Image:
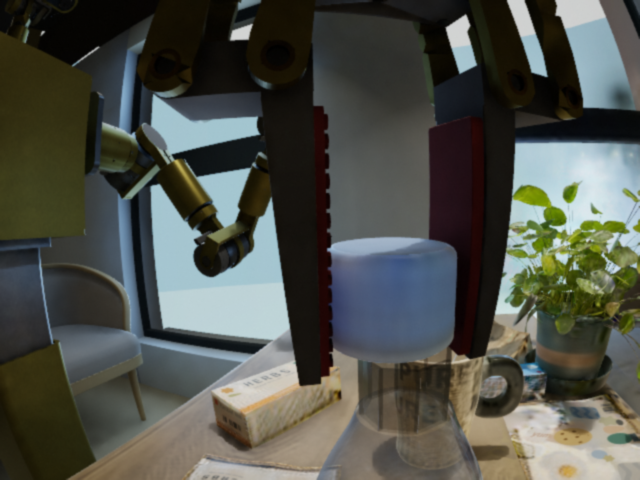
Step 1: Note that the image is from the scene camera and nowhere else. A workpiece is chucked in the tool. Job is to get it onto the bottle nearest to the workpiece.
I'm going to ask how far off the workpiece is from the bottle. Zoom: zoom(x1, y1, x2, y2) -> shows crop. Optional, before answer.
zoom(270, 170, 540, 440)
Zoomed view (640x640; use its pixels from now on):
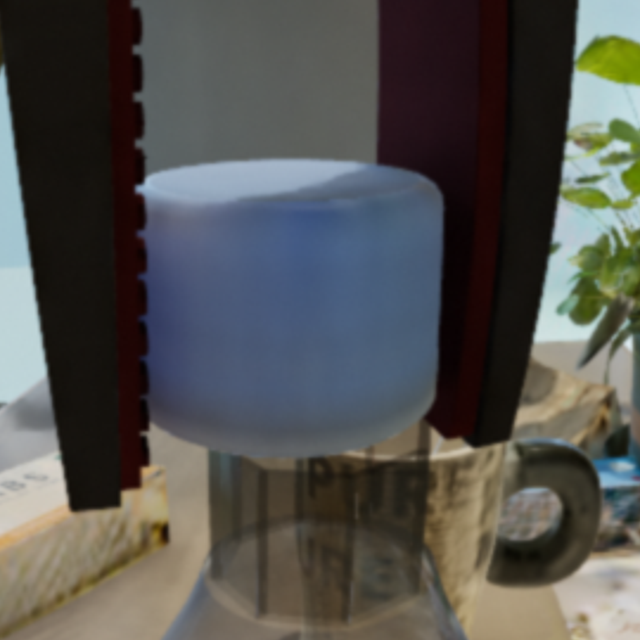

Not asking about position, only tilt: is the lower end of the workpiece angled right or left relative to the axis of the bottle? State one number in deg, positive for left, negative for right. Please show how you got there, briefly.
Lower end at x=282, y=390
20 mm back along its center line: x=285, y=202
If it were straight, that would be at x=277, y=200
The difference has a component of 8.2 px right
At about 10.03 px/mm, that's 8.2 / 10.03 = 0.8 mm
Its tail end leans asin(0.8 / 20) = 2° that way, so its lower end points left
Answer: 2

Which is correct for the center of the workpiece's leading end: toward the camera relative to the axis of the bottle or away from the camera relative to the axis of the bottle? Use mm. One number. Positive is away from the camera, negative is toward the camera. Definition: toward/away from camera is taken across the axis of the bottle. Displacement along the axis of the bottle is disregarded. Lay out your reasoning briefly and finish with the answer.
Lower end at x=282, y=390, bottle at x=323, y=431
Gap along the axis ≈ 7.4 mm
Pushed straight on, it lands at x=282, y=454
Its miss has a component of 22.7 px toward the camera
Scale that way ≈ 3.45 px/mm
Offset = 22.7 / 3.45 = 6.6 mm
Answer: -6.6

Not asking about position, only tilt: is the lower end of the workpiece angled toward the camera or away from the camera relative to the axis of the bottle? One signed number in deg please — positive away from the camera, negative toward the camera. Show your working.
If it were straight, the workpiece would be seen about 71° from end-on
It's seen about 66° from end-on
Its tail end leans 71 - 66 = 5° toward the camera, so its lower end points away from the camera
Answer: 5
